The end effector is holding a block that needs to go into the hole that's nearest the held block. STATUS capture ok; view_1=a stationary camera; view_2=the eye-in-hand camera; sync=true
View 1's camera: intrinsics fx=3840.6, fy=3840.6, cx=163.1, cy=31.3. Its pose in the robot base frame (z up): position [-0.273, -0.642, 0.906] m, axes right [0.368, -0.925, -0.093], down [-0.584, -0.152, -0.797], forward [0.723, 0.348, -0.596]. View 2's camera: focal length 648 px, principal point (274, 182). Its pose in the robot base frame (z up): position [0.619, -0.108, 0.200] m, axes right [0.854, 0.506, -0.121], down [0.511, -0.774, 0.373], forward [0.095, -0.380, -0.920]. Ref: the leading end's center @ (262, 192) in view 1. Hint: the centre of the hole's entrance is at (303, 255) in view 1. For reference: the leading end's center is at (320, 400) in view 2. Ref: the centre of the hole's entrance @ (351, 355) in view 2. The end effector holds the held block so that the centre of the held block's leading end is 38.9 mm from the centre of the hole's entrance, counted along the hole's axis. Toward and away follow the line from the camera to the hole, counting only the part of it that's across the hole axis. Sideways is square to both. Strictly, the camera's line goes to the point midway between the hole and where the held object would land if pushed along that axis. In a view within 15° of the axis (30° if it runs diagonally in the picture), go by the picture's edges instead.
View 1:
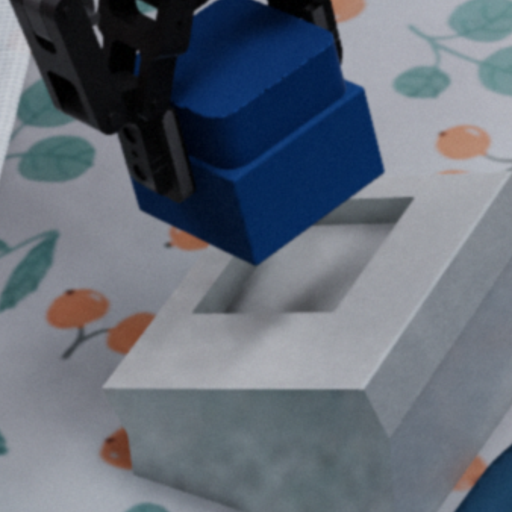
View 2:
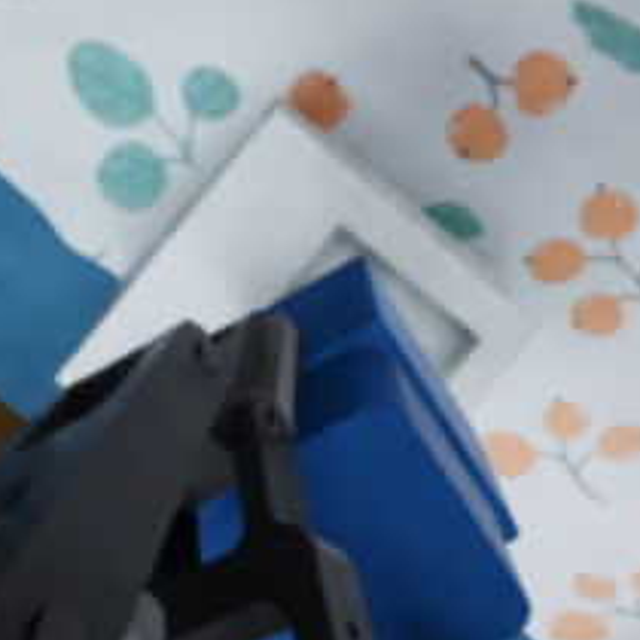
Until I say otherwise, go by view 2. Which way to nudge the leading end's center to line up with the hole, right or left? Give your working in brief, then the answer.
Leading end at (320, 400), hole at (351, 355)
Gap along the axis ≈ 38.9 mm
Pushed straight in, it lands at (304, 352)
Its miss has a component of 41.9 px left
Scale that way ≈ 2.99 px/mm
Offset = 41.9 / 2.99 = 14.0 mm
Answer: Right
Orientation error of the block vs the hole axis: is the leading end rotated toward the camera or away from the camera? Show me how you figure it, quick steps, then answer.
Leading end at (320, 400)
30 mm back along its center line: (325, 475)
If it were straight, that would be at (338, 453)
The difference has a component of 16.7 px away from the camera
At about 4.17 px/mm, that's 16.7 / 4.17 = 4.0 mm
Its tail end leans asin(4.0 / 30) = 8° that way, so its leading end points toward the camera
Answer: Toward
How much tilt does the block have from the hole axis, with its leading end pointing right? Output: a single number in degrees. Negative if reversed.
+9
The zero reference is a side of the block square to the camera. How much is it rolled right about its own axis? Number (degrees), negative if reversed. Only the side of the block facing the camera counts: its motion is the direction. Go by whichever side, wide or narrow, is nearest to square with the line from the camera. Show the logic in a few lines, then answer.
Across its leading end, its midline runs from (224, 451) to (421, 345)
Square to the camera, that would run from (206, 406) to (436, 393)
So it's rolled about 28° left
Answer: -28
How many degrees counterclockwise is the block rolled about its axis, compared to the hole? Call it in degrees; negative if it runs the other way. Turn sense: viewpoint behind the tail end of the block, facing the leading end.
-18
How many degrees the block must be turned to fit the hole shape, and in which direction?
18° counterclockwise
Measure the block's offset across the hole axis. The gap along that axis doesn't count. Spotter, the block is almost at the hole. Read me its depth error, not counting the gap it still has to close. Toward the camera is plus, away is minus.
+7.5 mm
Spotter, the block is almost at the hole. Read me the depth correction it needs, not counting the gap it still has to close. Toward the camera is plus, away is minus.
-7.5 mm
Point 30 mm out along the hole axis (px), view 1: (269, 189)
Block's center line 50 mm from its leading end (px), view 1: (230, 75)
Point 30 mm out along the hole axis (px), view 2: (370, 390)
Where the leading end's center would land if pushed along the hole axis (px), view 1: (306, 278)
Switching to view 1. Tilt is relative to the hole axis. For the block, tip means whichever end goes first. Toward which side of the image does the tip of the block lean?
Left
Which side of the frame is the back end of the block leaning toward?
Right
